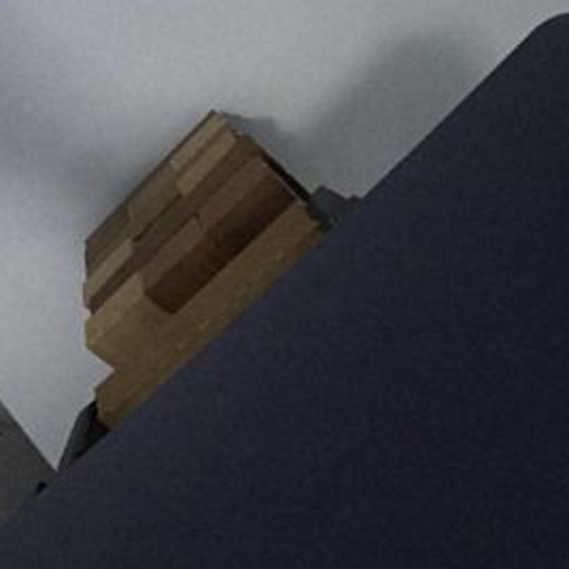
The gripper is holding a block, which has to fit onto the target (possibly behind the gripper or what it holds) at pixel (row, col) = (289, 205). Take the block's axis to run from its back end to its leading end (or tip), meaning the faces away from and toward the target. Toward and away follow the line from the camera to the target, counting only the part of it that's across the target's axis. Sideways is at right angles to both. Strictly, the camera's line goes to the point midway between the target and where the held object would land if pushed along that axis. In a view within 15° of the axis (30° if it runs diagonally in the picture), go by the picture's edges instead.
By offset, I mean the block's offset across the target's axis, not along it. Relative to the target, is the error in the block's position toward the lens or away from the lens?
Away from the lens
